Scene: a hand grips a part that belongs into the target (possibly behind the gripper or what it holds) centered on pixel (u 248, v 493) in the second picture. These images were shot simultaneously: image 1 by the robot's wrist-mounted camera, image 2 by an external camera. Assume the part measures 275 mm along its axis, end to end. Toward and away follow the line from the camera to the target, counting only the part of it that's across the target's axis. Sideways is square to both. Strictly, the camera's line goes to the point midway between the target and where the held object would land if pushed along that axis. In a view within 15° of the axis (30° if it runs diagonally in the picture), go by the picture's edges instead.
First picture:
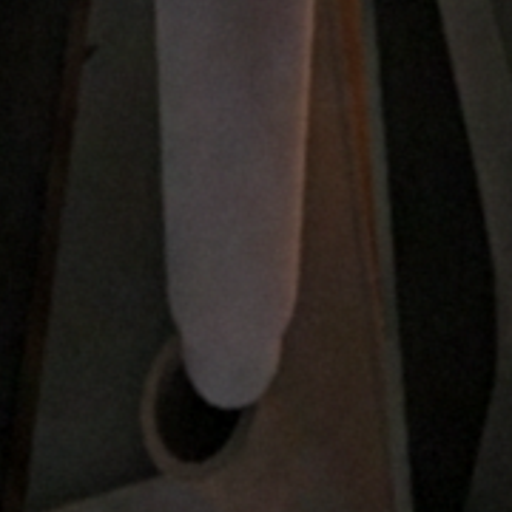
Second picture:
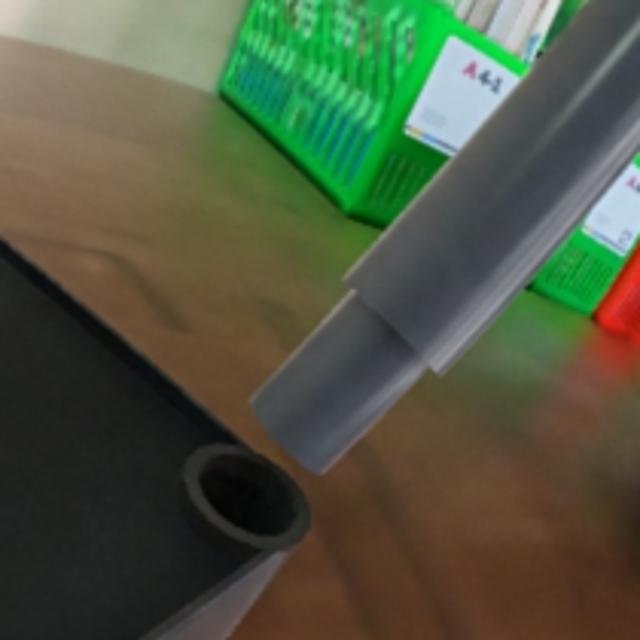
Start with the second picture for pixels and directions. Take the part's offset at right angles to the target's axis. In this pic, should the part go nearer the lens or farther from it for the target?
Nearer

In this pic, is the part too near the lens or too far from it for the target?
Too far

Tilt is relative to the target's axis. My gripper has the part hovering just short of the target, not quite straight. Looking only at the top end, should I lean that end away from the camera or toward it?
Toward the camera.

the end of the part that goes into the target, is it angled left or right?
left
